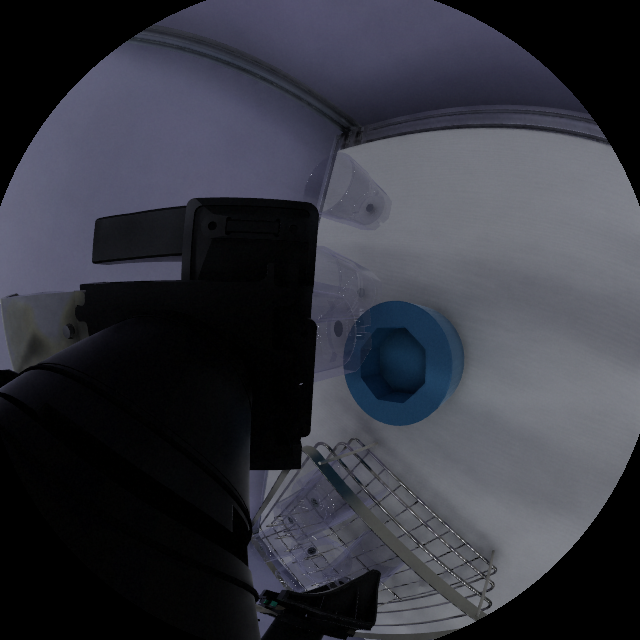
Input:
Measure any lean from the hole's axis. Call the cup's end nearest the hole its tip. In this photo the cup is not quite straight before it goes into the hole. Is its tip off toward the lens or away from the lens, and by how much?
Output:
Toward the lens, 15°

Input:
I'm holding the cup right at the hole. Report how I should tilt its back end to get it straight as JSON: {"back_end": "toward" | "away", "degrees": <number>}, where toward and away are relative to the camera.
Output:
{"back_end": "toward", "degrees": 15}

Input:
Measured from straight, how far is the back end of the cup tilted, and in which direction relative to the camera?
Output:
15°, away from the camera

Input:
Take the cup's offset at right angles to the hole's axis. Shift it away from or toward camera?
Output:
Toward

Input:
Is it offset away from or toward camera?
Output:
Away

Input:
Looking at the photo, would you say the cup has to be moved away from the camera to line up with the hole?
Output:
No

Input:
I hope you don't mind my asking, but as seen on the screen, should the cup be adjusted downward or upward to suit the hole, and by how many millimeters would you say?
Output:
Downward, 33 mm

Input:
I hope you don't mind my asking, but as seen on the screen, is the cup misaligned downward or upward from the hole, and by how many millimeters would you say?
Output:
Upward, 33 mm

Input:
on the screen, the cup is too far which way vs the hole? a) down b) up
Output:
b
